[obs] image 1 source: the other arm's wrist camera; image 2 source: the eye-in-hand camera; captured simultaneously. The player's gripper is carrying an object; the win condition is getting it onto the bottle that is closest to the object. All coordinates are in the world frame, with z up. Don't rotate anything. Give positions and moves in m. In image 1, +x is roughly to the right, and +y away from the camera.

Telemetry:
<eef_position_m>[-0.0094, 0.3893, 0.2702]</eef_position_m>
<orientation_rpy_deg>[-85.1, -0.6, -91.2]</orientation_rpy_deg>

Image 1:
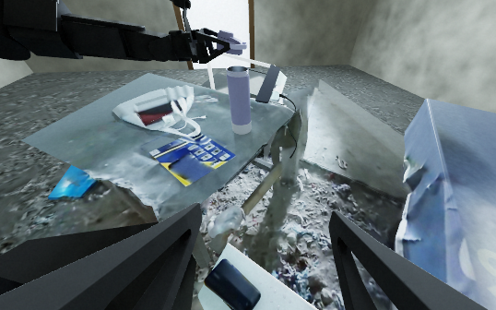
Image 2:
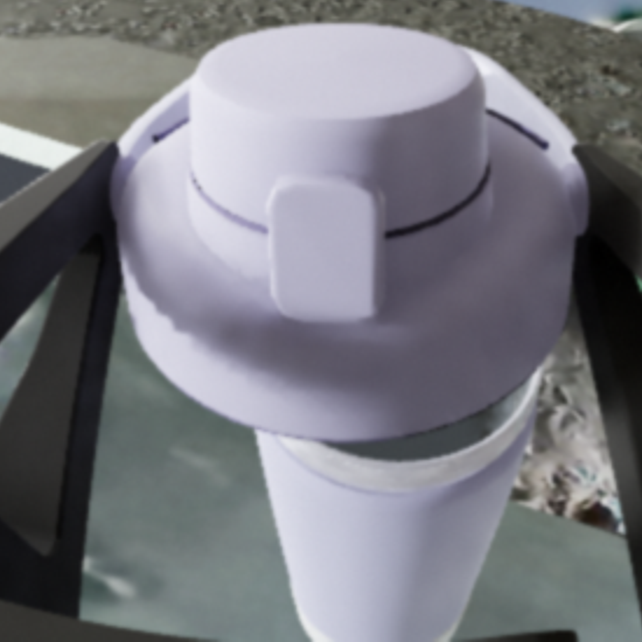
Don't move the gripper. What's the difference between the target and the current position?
[0.0000, 0.0000, 0.0000]
